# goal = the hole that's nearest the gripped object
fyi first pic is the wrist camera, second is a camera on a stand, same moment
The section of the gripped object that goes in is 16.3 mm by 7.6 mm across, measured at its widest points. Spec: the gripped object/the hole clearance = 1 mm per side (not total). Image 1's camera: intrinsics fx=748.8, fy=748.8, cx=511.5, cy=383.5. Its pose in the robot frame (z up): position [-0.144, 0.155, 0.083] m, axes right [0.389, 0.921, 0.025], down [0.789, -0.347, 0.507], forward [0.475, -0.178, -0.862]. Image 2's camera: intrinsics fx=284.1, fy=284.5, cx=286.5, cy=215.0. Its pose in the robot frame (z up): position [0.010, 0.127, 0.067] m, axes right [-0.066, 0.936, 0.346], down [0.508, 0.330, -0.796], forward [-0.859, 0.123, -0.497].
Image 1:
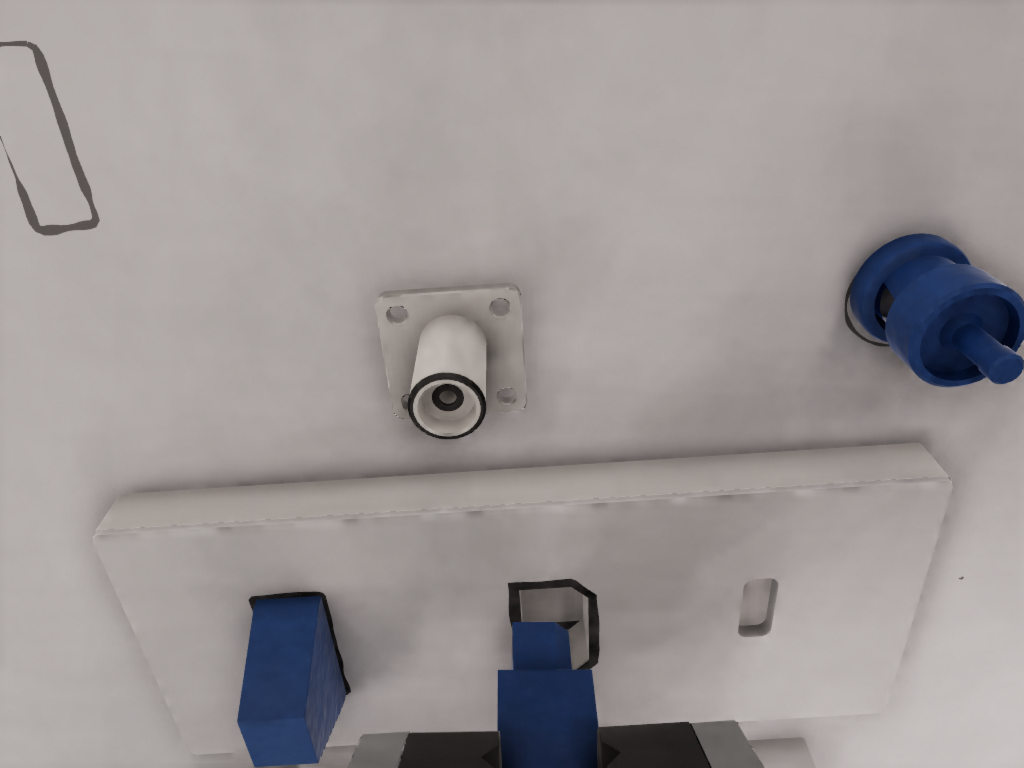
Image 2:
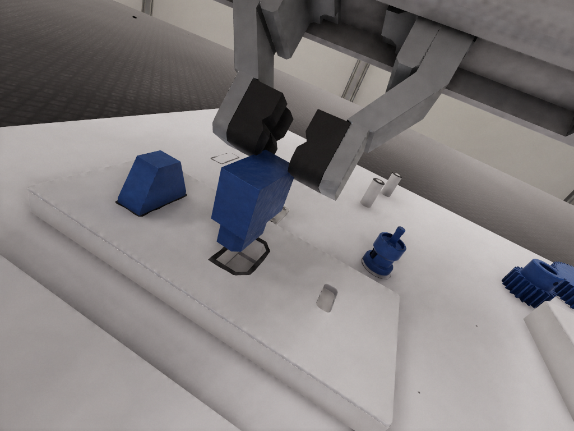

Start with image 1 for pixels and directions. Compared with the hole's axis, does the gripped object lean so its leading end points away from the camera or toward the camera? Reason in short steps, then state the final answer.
Leading end at (538, 658)
10 mm back along its center line: (542, 726)
If it were straight, that would be at (543, 723)
The difference has a component of 3.7 px away from the camera
At about 4.92 px/mm, that's 3.7 / 4.92 = 0.8 mm
Its rear end leans asin(0.8 / 10) = 5° that way, so its leading end points toward the camera
Answer: toward
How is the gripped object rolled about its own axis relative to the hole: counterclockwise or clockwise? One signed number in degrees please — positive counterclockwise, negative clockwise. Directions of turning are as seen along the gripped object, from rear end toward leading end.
-4
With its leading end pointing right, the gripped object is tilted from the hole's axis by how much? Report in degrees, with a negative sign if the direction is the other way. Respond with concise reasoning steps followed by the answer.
Leading end at (538, 658)
10 mm back along its center line: (542, 726)
If it were straight, that would be at (543, 723)
The difference has a component of 1.3 px left
At about 7.8 px/mm, that's 1.3 / 7.8 = 0.2 mm
Its rear end leans asin(0.2 / 10) = 1° that way, so its leading end points right
Answer: 1
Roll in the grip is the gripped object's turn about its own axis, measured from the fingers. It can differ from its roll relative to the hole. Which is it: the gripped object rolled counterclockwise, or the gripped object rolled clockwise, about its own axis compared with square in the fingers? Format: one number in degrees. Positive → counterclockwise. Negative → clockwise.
-3
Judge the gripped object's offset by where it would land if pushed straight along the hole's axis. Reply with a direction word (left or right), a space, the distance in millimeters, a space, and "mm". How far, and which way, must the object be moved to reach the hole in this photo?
right 2.7 mm
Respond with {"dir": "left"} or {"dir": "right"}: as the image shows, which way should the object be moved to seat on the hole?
{"dir": "right"}
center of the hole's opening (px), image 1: (555, 632)
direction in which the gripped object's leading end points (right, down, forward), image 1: [-0.01, -0.57, 0.82]
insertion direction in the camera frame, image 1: [-0.02, -0.51, 0.86]
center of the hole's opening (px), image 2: (244, 252)
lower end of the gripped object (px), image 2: (242, 235)
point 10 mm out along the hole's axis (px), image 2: (253, 228)
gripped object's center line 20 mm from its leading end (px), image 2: (258, 182)
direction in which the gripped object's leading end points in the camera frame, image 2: [-0.30, 0.77, 0.56]
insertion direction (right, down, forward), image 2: [-0.35, 0.80, 0.50]
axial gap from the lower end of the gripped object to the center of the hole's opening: 4.9 mm
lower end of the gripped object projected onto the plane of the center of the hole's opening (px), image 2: (238, 247)
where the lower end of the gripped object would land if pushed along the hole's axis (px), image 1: (536, 631)
